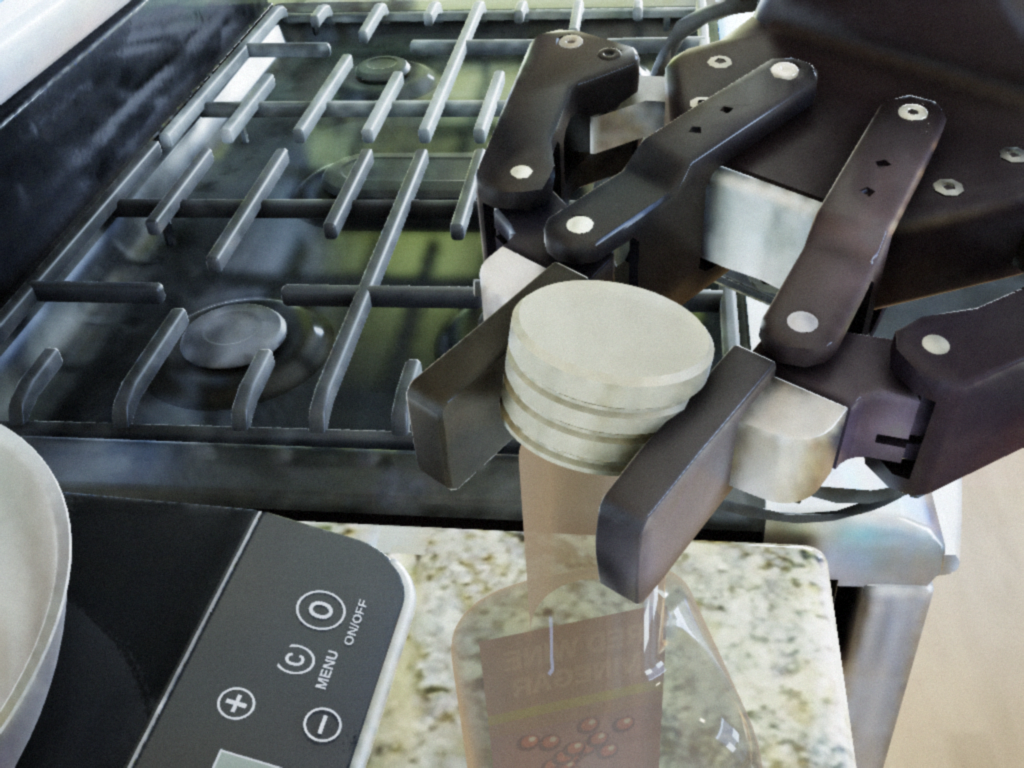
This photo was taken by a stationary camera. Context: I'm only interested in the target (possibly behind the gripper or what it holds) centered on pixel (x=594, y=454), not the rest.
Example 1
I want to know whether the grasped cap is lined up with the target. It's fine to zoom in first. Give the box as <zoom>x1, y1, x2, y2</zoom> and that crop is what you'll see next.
<zoom>440, 260, 740, 560</zoom>
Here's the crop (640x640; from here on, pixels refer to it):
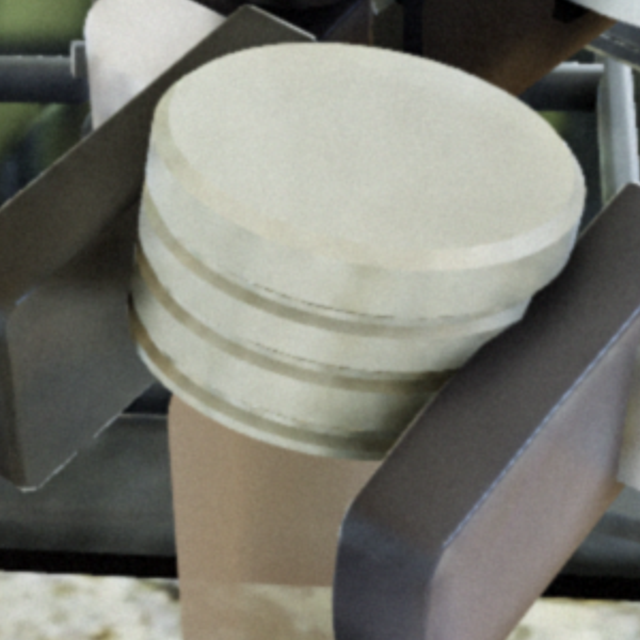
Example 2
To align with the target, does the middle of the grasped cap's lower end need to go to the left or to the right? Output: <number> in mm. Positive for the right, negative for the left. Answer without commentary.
0
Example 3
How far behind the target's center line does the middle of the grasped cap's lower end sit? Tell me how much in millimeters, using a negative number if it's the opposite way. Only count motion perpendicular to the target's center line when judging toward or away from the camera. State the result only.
1
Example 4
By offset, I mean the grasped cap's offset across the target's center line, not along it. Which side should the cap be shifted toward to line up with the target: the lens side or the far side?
the lens side
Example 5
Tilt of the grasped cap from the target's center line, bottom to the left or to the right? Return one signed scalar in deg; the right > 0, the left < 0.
-9.9
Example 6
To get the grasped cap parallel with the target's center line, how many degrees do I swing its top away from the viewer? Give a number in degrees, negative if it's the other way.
-5.9
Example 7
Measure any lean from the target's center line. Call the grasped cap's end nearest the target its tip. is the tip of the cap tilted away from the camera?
no
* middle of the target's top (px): x=330, y=414
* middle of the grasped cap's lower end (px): x=331, y=334
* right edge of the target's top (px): x=496, y=413
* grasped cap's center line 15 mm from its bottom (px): x=366, y=161
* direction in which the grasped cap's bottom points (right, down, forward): [-0.12, 0.84, 0.53]
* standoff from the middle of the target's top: 7 mm
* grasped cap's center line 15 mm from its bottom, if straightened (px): x=330, y=171
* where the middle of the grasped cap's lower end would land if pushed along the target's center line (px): x=332, y=408
